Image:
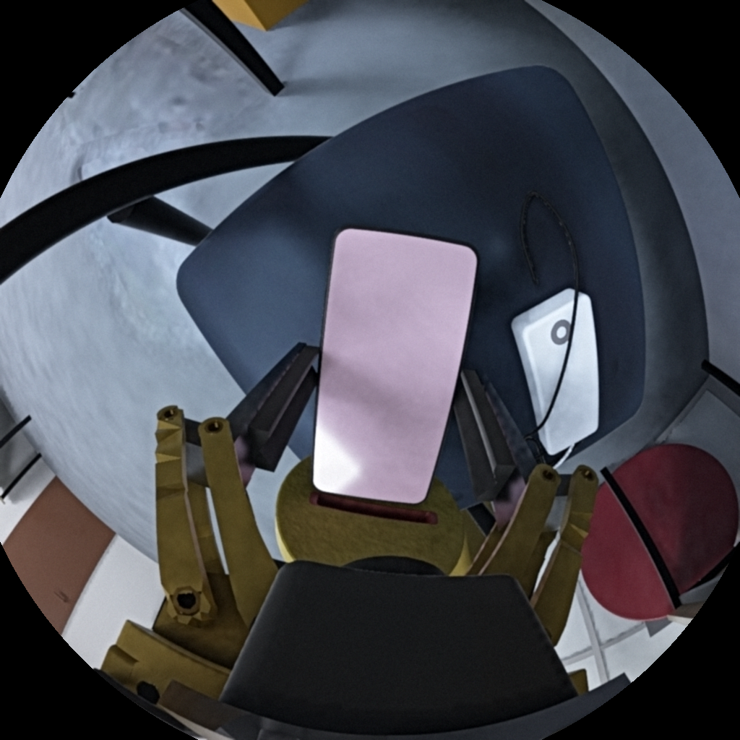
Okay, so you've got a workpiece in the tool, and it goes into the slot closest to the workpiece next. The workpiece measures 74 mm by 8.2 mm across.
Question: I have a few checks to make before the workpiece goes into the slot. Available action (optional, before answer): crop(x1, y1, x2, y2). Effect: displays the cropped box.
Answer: crop(210, 190, 630, 610)
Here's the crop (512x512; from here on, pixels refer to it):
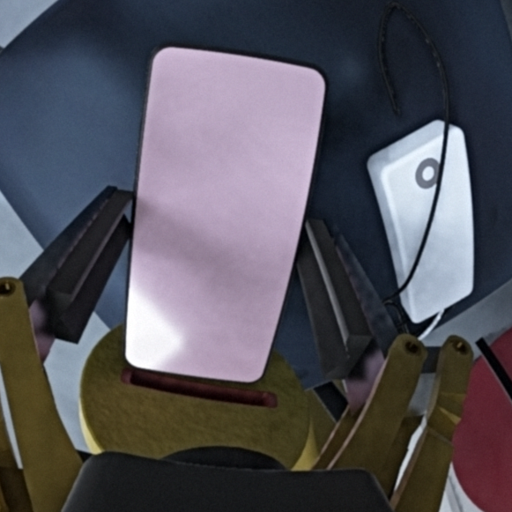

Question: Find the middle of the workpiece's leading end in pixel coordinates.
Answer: x=192, y=374

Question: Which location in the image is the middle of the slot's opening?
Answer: x=202, y=390

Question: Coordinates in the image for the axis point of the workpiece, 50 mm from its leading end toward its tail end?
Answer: x=206, y=291

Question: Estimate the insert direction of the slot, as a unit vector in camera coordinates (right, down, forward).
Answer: [-0.24, 0.87, 0.44]

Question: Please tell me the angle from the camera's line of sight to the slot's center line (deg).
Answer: 37.2°

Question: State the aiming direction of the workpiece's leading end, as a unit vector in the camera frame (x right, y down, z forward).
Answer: [-0.13, 0.96, 0.26]

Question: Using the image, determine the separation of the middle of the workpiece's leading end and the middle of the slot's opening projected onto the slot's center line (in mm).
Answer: 4.1 mm

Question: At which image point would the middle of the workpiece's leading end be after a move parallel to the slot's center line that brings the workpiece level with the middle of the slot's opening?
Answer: x=190, y=378

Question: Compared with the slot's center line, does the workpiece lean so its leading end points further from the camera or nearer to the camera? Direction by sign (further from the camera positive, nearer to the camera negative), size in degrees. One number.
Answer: -9.2

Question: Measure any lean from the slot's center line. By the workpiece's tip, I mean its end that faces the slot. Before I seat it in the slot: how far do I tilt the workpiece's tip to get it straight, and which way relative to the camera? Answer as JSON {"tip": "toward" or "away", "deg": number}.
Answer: {"tip": "away", "deg": 9.2}

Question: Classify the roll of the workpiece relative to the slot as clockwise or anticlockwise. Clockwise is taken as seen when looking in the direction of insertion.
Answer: clockwise

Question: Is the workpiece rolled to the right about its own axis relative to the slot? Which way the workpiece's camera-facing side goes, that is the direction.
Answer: no

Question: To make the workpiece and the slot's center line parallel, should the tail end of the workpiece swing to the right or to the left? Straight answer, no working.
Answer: right

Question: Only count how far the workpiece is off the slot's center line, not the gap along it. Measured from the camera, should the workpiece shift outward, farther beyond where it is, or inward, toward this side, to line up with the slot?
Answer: Inward

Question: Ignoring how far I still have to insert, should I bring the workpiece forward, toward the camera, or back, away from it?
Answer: I should bring it forward.

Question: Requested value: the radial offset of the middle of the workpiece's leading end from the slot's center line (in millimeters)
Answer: 9.2 mm
